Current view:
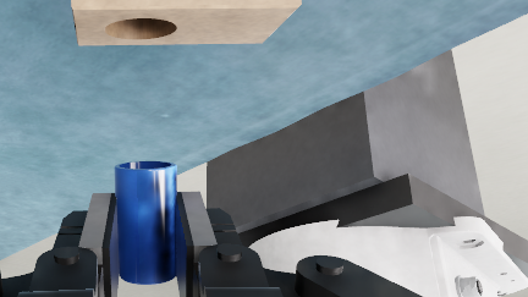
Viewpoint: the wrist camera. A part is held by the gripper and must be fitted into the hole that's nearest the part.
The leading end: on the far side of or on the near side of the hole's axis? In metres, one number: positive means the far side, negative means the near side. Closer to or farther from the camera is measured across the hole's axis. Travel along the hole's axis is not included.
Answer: 0.0107

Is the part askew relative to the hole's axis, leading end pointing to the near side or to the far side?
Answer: Near side

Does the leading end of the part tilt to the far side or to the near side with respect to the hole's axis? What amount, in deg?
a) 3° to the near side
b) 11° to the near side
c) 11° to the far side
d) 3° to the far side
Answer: b

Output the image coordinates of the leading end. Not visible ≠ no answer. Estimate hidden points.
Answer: (145, 165)

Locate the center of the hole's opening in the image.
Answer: (140, 29)

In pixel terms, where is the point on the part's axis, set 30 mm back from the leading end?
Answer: (148, 274)

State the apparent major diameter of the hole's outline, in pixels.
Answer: 73 px

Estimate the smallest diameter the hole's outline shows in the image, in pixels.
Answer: 21 px

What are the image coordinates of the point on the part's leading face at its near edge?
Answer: (145, 169)

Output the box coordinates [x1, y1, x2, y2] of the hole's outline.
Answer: [104, 18, 176, 39]

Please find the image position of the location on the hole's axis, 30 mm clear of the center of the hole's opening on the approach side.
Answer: (144, 154)

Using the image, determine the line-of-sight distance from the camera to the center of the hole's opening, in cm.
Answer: 14.6 cm

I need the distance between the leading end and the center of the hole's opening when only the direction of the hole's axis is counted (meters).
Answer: 0.0318 m

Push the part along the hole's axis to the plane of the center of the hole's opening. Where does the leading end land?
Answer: (141, 41)

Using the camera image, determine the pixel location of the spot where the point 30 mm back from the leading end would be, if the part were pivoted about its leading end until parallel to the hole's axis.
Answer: (149, 280)
